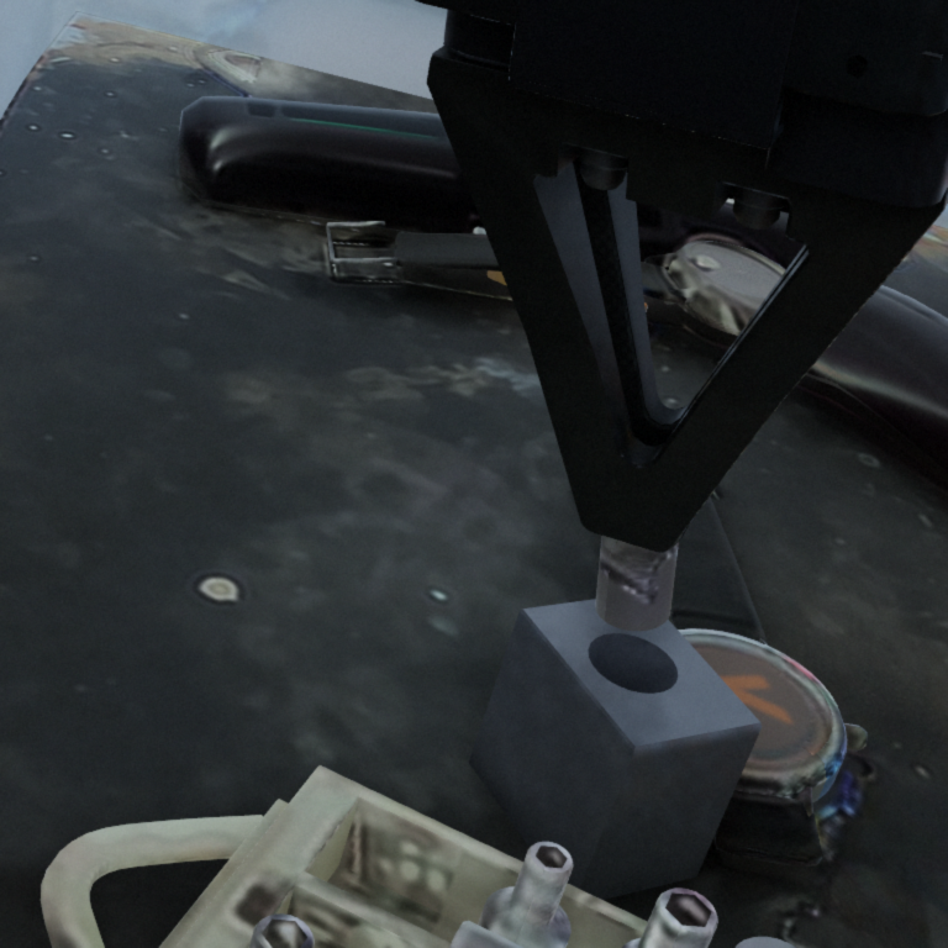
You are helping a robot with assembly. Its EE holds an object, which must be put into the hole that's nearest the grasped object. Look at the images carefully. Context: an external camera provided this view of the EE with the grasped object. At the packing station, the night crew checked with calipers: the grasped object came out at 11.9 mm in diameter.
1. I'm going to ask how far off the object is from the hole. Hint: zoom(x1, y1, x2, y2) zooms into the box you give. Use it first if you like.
zoom(470, 500, 720, 750)
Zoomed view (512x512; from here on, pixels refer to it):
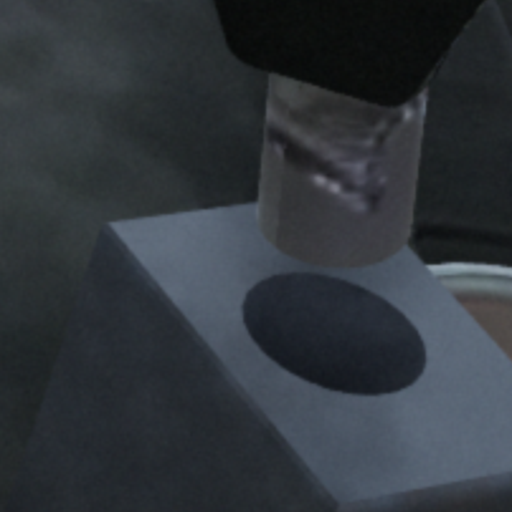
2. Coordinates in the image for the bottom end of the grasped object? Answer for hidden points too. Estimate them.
(332, 229)
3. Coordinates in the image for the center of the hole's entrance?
(334, 332)
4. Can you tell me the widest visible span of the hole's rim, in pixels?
193
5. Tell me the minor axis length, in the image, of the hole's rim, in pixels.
108
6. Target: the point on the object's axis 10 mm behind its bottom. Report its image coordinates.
(344, 119)
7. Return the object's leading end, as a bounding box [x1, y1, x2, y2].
[256, 188, 410, 271]
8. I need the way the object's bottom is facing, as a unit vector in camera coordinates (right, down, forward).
[-0.05, 0.88, 0.47]
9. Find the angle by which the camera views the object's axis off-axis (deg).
58
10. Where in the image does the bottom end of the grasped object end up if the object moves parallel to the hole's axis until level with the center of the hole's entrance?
(312, 283)
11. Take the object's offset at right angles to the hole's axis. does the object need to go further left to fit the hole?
no
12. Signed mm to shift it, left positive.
-3 mm
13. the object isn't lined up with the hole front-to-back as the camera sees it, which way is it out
back, away from the camera
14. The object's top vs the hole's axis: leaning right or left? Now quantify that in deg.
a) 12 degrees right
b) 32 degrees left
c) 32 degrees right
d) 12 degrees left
d
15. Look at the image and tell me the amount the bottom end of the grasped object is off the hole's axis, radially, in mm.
6
